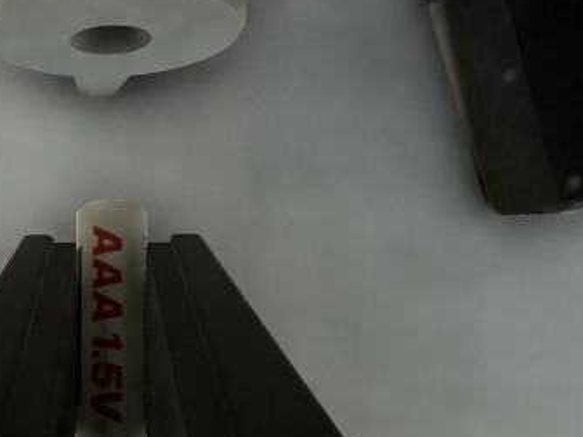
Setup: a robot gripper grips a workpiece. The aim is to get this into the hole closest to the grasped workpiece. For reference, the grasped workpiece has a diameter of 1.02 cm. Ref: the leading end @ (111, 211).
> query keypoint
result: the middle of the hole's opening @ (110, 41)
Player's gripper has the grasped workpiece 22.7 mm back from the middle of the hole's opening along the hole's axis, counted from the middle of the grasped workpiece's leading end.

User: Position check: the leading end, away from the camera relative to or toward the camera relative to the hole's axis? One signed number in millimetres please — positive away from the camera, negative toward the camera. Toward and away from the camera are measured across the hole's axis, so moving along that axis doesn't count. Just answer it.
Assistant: 0
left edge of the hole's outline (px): (69, 42)
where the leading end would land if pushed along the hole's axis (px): (111, 42)
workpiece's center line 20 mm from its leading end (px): (110, 346)
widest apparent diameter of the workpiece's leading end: 70 px
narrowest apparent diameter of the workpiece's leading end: 25 px
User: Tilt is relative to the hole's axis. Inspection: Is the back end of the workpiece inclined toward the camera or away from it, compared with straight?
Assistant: The back end is inclined 19° toward the camera.
